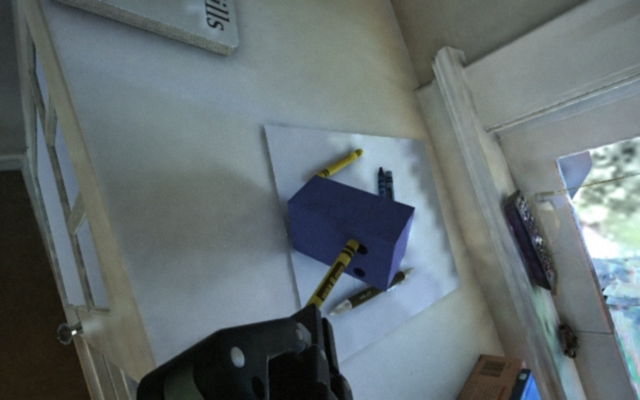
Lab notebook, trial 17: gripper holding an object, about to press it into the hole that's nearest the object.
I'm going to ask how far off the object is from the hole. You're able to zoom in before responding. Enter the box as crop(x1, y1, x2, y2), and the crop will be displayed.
crop(300, 210, 400, 310)
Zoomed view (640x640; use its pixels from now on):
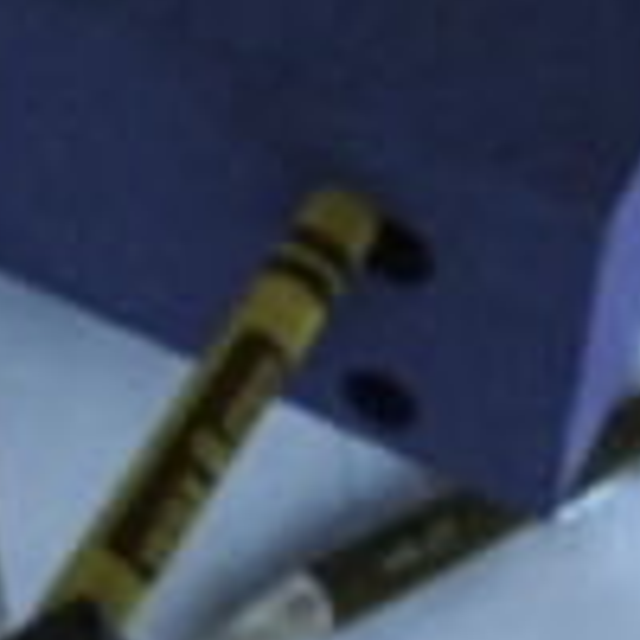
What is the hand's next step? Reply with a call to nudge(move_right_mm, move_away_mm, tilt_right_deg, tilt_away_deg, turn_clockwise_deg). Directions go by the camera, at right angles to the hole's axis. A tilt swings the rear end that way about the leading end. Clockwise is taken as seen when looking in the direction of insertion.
nudge(6.5, 2.5, -1, -8, 0)
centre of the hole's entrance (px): (392, 251)
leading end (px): (346, 210)
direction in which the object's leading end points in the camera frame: [0.53, -0.65, 0.54]
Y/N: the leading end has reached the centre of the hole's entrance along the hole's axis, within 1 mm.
yes
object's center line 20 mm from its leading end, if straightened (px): (260, 337)
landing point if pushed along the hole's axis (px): (349, 206)
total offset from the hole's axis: 7.0 mm
